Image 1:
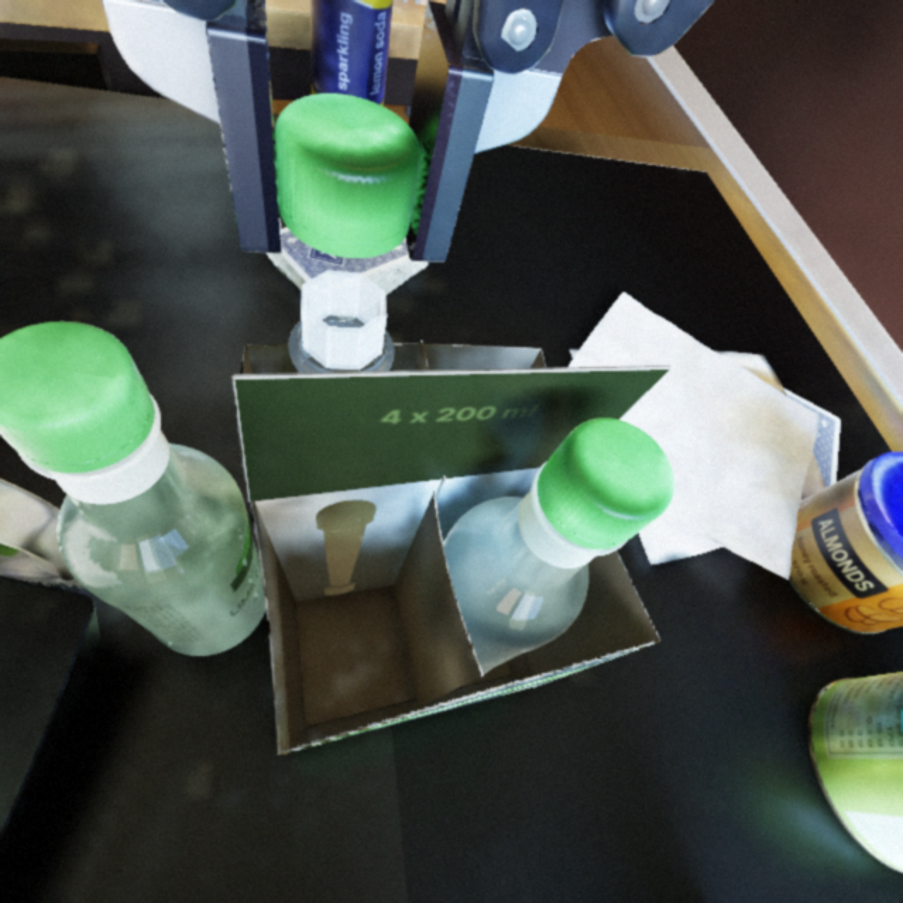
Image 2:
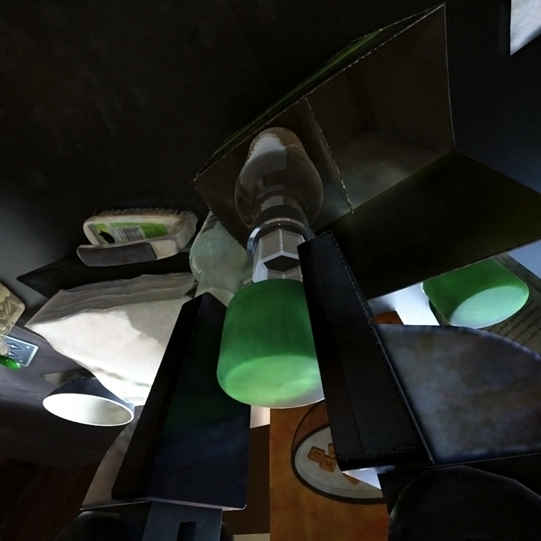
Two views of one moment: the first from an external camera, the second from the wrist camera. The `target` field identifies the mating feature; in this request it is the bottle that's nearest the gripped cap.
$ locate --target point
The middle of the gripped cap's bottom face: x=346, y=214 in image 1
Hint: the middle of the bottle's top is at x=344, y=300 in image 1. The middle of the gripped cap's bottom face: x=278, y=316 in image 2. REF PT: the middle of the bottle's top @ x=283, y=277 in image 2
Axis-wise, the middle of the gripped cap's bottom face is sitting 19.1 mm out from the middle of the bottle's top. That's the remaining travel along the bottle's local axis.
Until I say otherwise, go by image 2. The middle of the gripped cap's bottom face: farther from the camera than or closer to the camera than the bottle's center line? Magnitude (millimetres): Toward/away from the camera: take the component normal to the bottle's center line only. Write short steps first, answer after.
Image 2: leading end at x=278, y=316, bottle at x=283, y=277
Image 1: leading end at x=346, y=214, bottle at x=344, y=300
Let g be the gap along the axis, d the offset away from image 2's camera, and s the offset to the right in image 2
s ≈ -2.1 mm
In image 2 it looks 9.6 mm out along the axis: 0.65 g + 0.76 d + 0.02 s = 9.6
In image 1 it looks 16.7 mm out along the axis: 0.72 g - 0.64 d - 0.26 s = 16.7
Solving: g = 19.2 mm, d = -3.7 mm
Answer: 3.7 mm closer
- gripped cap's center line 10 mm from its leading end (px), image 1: x=348, y=167
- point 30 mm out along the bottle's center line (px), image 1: x=351, y=176
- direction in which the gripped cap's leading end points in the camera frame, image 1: [-0.22, 0.49, 0.84]
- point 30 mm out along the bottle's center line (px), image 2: x=289, y=364
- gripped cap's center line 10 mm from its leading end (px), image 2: x=280, y=352
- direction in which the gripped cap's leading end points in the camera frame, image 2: [-0.01, -0.63, 0.77]
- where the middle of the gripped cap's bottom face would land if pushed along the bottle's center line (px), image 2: x=276, y=268
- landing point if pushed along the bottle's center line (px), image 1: x=342, y=287
